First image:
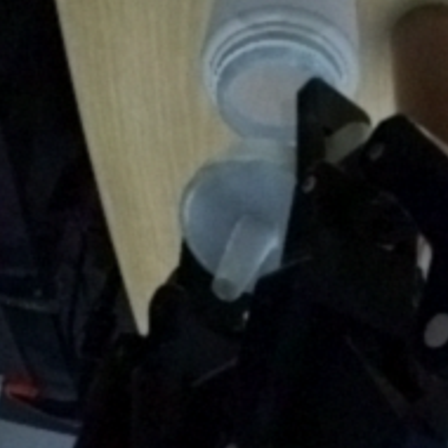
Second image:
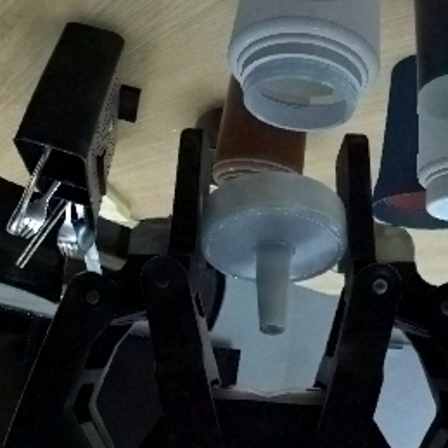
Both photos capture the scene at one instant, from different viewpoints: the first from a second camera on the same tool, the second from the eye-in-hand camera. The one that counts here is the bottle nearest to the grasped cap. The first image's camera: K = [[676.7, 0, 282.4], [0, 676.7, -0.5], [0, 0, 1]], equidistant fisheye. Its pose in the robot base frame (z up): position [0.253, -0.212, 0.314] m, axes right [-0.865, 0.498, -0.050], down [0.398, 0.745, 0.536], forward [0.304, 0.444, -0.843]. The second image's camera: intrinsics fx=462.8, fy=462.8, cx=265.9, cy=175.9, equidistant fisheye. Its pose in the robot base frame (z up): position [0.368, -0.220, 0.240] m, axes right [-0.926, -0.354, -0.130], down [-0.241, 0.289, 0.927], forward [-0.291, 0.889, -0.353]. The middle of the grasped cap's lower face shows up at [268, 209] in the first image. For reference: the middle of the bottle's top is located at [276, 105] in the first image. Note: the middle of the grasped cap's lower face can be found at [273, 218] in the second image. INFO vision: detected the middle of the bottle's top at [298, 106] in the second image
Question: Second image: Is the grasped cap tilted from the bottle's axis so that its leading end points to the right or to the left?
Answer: left
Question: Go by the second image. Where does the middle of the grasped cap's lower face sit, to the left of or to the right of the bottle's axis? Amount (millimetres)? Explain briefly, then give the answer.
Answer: Leading end at [273, 218], bottle at [298, 106]
Gap along the axis ≈ 35.1 mm
Pushed straight on, it lands at [287, 108]
Its miss has a component of 10.3 px to the left
Scale that way ≈ 3.28 px/mm
Offset = 10.3 / 3.28 = 3.1 mm
=> left, 3.1 mm
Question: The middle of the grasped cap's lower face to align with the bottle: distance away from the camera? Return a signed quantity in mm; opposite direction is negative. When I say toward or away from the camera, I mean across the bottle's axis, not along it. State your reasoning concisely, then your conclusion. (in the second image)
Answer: The second image: leading end at [273, 218], bottle at [298, 106]
The first image: leading end at [268, 209], bottle at [276, 105]
Let g be the gap along the axis, d the offset away from the second image's camera, and s the offset to the right in the second image
s ≈ -3.2 mm
In the second image it looks 31.6 mm out along the axis: 0.87 g + 0.5 d + 0.01 s = 31.6
In the first image it looks 0.1 mm across the axis (right is positive): 0.81 d + 0.58 s = 0.1
Solving: g = 35.0 mm, d = 2.4 mm
=> -2.4
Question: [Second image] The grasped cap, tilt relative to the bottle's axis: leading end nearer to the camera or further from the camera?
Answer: further
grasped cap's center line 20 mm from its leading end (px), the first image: [244, 254]
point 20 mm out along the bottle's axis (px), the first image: [272, 156]
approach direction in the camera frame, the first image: [0.05, -0.54, 0.84]
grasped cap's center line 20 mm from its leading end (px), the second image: [273, 281]
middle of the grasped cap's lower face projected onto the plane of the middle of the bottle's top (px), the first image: [276, 116]
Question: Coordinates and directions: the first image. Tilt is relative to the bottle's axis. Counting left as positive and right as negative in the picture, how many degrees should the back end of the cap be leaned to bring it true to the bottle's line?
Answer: -13°
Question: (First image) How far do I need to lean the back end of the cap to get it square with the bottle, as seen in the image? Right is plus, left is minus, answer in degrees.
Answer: 13°
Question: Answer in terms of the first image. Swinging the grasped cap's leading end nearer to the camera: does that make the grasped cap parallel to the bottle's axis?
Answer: yes
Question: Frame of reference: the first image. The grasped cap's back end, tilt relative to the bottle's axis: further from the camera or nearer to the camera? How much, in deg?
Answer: nearer, 17°
